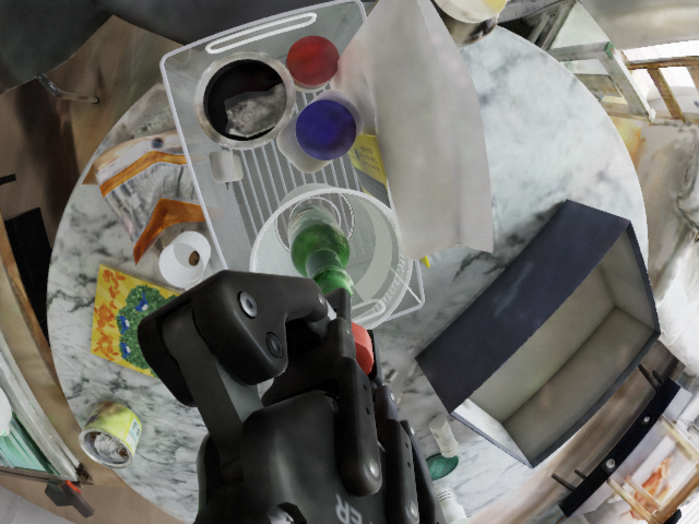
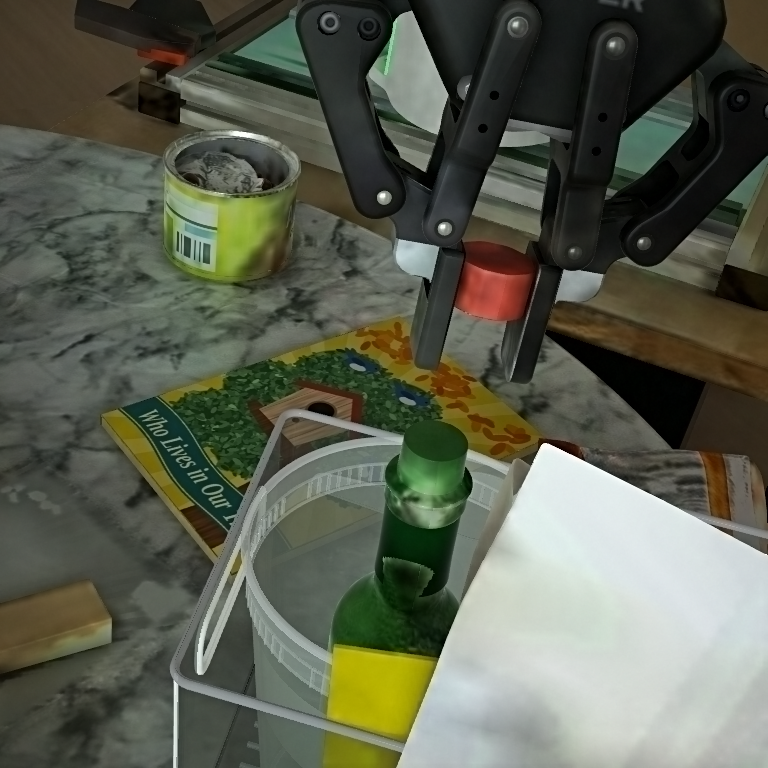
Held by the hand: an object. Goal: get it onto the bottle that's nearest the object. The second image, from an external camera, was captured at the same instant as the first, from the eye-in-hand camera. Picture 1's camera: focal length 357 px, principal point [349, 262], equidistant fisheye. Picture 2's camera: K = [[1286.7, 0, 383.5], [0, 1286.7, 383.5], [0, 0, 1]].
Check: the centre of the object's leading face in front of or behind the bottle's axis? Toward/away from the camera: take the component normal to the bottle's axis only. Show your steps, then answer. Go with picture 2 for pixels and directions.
Picture 2: leading end at [484, 302], bottle at [436, 440]
Picture 1: leading end at [344, 343], bottle at [334, 301]
Let g be the gap along the axis, d the offset away from picture 2's camera, and s the offset to the right in picture 2
s ≈ 6.5 mm
In picture 2 it looks 41.3 mm out along the axis: 0.78 g + 0.62 d - 0.01 s = 41.3
In picture 1 it looks -1.9 mm across the axis (right is positive): -1.0 d - 0.07 s = -1.9
Solving: g = 51.9 mm, d = 1.4 mm
Answer: Behind
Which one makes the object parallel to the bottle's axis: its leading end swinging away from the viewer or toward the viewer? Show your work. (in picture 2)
If it were straight, the object would be seen about 58° from end-on
It's seen about 67° from end-on
Its back end leans 67 - 58 = 9° away from the viewer, so its leading end points toward the viewer
Answer: Away
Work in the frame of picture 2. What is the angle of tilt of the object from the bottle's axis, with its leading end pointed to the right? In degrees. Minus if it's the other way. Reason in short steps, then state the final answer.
Leading end at [484, 302]
10 mm back along its center line: [493, 271]
If it were straight, that would be at [490, 273]
The difference has a component of 2.2 px to the right
At about 3.54 px/mm, that's 2.2 / 3.54 = 0.6 mm
Its back end leans asin(0.6 / 10) = 3° that way, so its leading end points to the left
Answer: -3
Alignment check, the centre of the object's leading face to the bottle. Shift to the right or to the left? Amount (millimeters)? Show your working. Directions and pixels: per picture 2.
Leading end at [484, 302], bottle at [436, 440]
Gap along the axis ≈ 51.8 mm
Pushed straight on, it lands at [457, 441]
Its miss has a component of 21.1 px to the right
Scale that way ≈ 3.22 px/mm
Offset = 21.1 / 3.22 = 6.6 mm
Answer: 6.6 mm left
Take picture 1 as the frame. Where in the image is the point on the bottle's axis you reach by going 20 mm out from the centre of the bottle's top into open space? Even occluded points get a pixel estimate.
[340, 318]
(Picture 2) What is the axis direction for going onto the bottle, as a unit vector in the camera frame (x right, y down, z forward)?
[-0.12, 0.79, 0.60]
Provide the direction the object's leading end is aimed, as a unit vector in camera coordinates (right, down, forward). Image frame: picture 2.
[-0.20, 0.87, 0.46]
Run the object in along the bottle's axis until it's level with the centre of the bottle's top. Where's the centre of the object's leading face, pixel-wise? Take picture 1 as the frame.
[328, 293]
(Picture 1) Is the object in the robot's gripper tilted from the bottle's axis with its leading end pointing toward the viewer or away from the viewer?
Away
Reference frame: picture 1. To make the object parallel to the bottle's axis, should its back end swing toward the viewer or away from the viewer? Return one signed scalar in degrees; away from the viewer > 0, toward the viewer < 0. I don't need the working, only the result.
3
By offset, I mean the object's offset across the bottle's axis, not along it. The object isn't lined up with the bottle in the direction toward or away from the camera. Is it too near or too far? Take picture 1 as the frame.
Too near
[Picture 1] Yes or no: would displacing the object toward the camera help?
No
